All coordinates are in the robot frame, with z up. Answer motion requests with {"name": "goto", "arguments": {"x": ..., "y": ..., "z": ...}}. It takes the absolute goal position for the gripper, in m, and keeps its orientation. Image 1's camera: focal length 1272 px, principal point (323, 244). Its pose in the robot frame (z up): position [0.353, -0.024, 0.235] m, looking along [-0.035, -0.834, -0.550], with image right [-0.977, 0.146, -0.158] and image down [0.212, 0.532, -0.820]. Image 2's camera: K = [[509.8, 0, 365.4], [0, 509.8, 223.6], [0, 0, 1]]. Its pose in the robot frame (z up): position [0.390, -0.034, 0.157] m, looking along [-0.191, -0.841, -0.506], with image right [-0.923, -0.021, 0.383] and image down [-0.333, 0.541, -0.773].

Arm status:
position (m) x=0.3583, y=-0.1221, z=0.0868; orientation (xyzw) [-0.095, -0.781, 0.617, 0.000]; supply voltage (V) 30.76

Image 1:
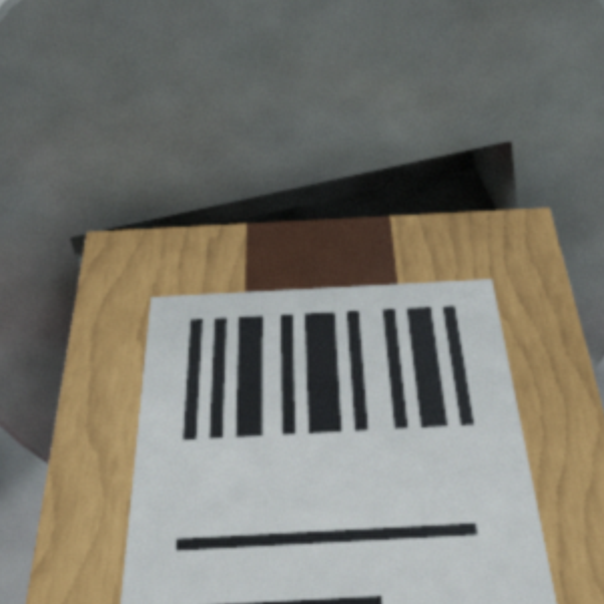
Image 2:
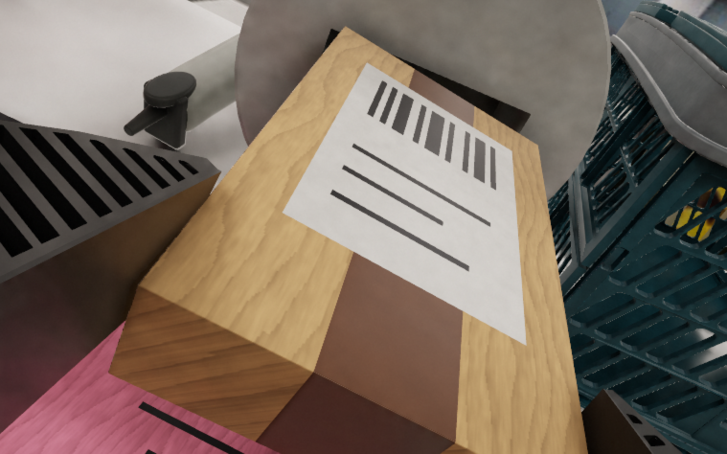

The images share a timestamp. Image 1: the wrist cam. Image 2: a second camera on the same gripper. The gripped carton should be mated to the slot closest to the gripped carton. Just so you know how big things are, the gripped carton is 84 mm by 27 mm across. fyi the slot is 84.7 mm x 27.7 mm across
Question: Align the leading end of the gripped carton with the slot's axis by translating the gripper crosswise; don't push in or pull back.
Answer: {"name": "goto", "arguments": {"x": 0.3602, "y": -0.1221, "z": 0.0872}}
